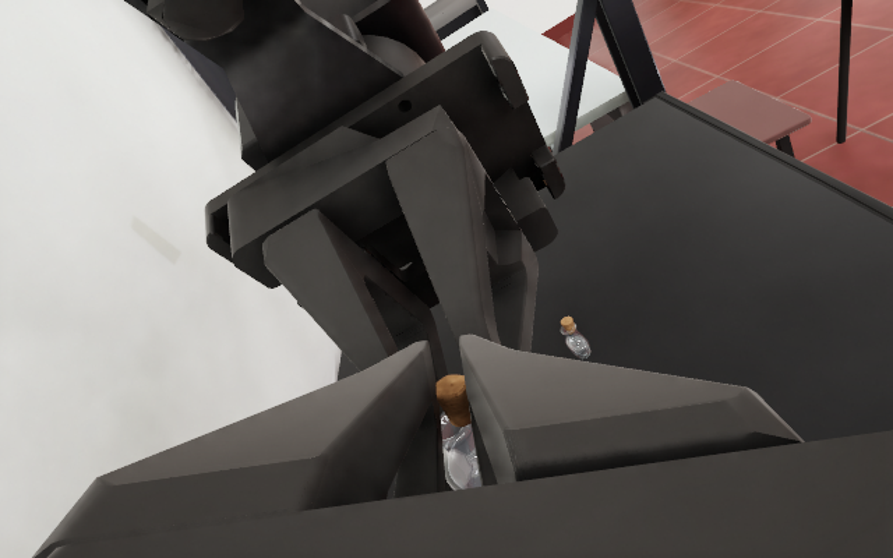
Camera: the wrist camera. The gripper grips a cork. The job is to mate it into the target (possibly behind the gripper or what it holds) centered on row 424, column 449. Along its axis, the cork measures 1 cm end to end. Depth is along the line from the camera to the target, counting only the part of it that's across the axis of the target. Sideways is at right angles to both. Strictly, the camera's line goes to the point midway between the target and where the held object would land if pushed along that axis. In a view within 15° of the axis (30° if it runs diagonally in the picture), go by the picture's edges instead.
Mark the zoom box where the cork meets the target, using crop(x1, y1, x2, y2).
crop(410, 350, 550, 490)
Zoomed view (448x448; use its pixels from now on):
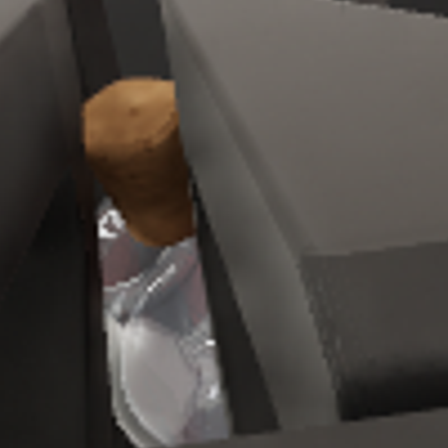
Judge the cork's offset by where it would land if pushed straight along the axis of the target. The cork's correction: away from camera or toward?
Away from the camera.
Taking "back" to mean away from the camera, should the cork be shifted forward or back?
back
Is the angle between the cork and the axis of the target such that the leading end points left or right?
Left
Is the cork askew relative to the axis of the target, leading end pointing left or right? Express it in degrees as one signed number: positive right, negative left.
-13
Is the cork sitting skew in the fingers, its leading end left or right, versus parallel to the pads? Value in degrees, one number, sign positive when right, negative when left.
+10
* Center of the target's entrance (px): (126, 239)
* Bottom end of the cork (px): (172, 224)
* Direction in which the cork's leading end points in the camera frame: [0.31, 0.84, 0.45]
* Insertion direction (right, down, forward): [0.51, 0.73, 0.46]
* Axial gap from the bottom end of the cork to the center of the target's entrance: 1 mm
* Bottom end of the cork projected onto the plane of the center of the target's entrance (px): (181, 235)
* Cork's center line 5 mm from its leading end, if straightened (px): (134, 177)
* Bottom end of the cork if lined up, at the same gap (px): (118, 229)
